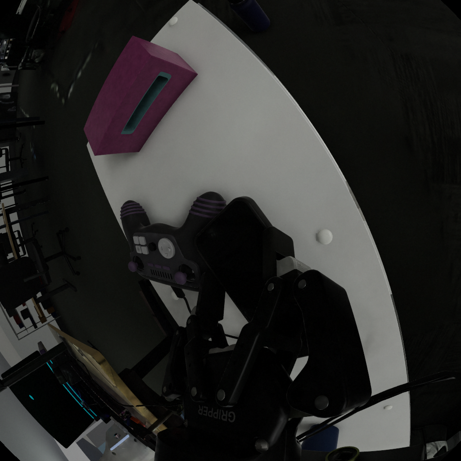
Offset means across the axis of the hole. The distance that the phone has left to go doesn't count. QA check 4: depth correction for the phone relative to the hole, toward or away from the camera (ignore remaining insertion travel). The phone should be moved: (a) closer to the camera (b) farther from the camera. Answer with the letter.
b

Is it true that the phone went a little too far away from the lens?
No

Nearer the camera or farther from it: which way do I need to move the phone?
Farther from it.

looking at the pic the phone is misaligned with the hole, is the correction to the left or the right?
to the right

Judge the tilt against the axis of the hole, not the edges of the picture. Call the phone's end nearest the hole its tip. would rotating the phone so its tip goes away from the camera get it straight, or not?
no

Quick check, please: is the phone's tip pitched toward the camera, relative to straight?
No

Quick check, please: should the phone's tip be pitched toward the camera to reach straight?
Yes
